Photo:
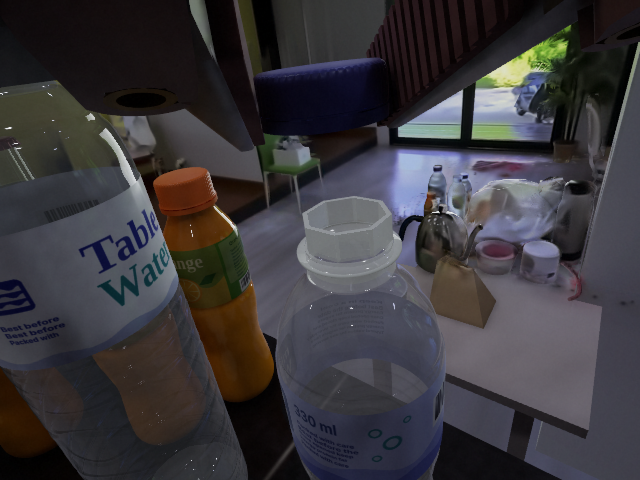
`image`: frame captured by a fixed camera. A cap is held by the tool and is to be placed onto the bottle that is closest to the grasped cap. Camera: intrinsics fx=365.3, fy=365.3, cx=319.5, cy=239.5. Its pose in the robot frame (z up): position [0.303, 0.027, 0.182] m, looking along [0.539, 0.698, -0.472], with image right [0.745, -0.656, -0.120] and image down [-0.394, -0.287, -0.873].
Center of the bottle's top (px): (345, 213)
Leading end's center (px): (323, 119)
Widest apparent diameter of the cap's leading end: 130 px
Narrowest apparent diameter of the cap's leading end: 23 px
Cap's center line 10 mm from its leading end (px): (319, 75)
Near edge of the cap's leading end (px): (324, 133)
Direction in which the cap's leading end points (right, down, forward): [0.12, 0.88, 0.46]
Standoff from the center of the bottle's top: 27 mm
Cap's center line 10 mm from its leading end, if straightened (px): (318, 75)
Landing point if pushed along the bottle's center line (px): (335, 219)
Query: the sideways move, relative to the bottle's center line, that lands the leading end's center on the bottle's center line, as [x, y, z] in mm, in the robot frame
[4.4, 0.3, 0.0]
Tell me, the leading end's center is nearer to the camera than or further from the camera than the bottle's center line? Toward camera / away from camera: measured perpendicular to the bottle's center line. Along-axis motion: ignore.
Nearer
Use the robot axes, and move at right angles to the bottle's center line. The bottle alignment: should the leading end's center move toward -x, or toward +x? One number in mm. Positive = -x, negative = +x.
-4
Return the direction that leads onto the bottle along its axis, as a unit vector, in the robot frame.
[0.00, 0.00, -1.00]
